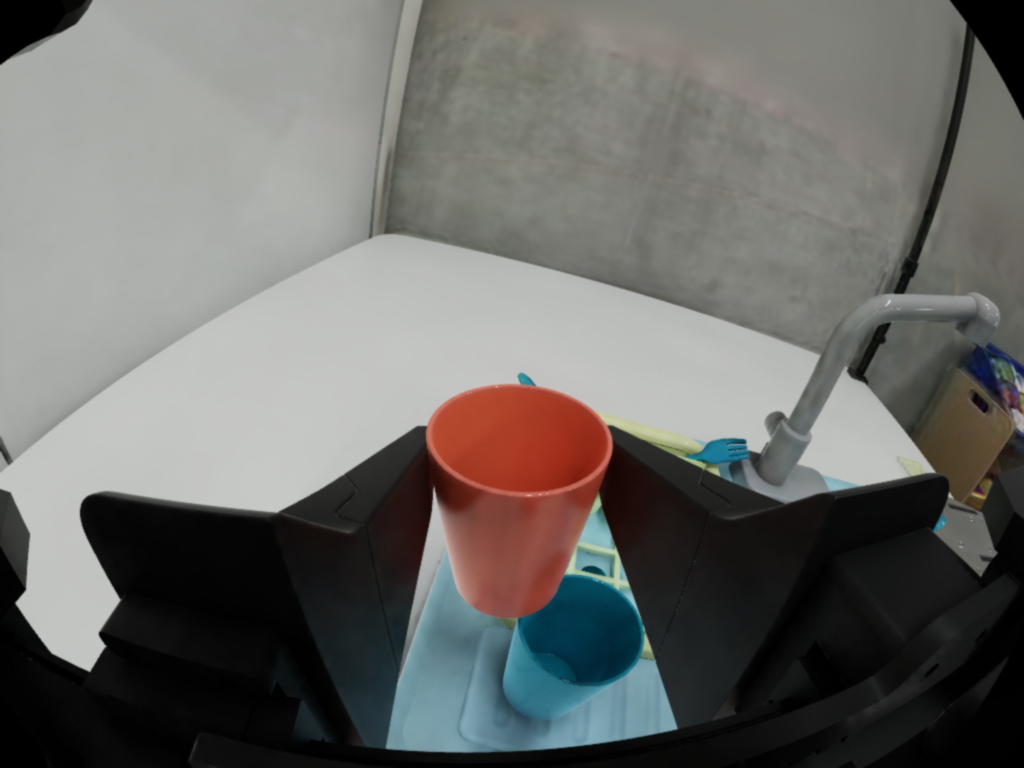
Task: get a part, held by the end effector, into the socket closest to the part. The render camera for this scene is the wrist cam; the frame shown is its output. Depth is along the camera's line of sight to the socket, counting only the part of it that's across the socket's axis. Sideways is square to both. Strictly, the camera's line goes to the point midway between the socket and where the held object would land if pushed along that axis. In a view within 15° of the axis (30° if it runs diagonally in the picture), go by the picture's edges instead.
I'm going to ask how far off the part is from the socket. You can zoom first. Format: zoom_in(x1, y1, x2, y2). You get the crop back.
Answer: zoom_in(330, 308, 790, 768)
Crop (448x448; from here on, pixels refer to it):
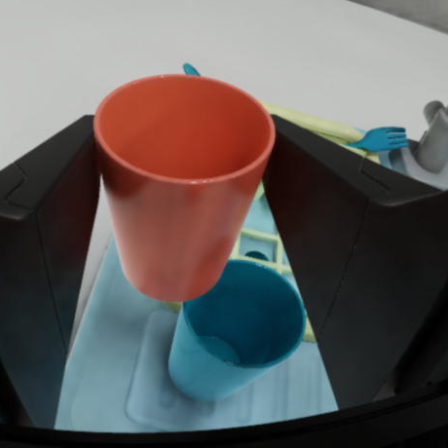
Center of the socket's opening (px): x=246, y=310
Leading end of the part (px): x=172, y=260
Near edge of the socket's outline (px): x=225, y=359
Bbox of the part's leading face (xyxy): [120, 222, 222, 303]
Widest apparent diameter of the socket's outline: 119 px
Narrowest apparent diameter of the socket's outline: 98 px
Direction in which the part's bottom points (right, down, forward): [-0.06, 0.86, 0.50]
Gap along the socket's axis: 10.1 mm
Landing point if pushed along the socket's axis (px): x=166, y=277
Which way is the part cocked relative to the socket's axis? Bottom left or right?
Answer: Right
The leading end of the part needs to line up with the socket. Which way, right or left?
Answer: Right
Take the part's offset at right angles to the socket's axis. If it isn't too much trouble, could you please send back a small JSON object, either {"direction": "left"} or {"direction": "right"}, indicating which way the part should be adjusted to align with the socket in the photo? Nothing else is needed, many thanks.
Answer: {"direction": "right"}
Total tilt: 8°
